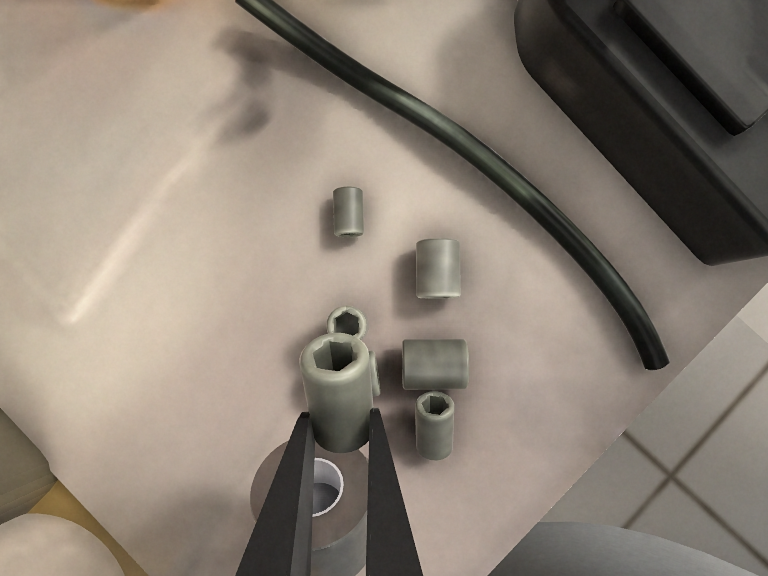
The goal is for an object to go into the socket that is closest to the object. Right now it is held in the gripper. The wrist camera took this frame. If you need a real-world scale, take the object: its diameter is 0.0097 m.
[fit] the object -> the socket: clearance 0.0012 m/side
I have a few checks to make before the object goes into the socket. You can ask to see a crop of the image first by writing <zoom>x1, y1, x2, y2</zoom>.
<zoom>170, 206, 540, 576</zoom>
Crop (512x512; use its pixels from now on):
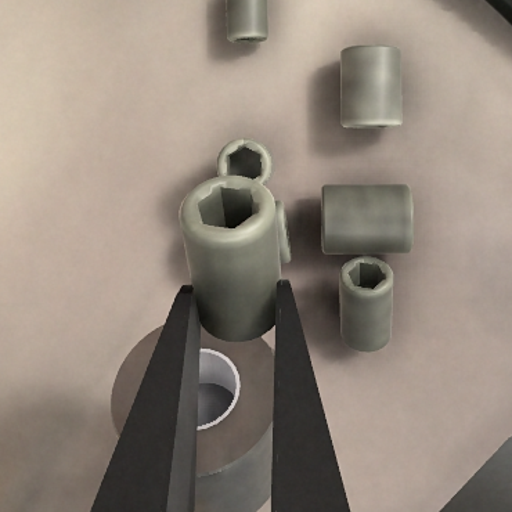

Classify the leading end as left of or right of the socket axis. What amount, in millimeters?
Right, 7.4 mm

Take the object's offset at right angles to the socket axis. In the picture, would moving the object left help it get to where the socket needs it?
Yes

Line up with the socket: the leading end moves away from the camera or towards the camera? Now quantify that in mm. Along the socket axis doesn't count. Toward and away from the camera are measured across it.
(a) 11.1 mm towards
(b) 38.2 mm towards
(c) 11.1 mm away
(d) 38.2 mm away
c

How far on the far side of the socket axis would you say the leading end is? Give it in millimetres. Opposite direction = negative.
-11.1

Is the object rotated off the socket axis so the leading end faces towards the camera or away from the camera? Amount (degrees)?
Towards, 5°
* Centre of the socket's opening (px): (196, 387)
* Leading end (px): (240, 309)
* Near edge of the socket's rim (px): (202, 425)
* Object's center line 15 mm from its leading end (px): (228, 215)
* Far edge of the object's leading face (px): (233, 277)
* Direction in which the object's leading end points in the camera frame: [0.04, 0.80, 0.60]
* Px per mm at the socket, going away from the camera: 6.0
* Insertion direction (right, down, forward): [0.02, 0.74, 0.67]
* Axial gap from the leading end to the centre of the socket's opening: 34.9 mm
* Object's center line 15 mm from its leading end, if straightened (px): (230, 225)
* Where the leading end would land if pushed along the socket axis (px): (258, 445)
